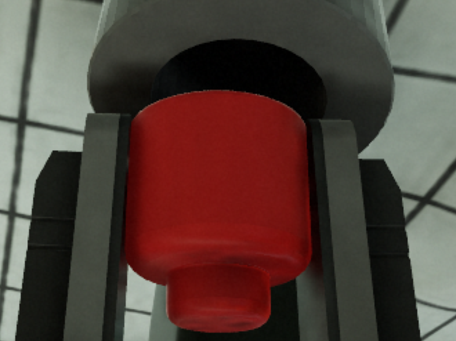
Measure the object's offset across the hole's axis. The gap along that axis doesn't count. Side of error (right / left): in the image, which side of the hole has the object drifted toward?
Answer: Left
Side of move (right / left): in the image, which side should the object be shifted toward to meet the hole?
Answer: Right
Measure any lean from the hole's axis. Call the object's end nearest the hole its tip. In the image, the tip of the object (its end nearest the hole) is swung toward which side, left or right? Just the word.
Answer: left
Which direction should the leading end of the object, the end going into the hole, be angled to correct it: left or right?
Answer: right
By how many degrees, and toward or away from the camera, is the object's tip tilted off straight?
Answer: 14 degrees, toward the camera.
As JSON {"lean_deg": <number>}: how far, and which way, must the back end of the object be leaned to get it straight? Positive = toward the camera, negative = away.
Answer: {"lean_deg": 14}
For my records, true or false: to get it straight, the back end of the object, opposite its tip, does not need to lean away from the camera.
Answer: True
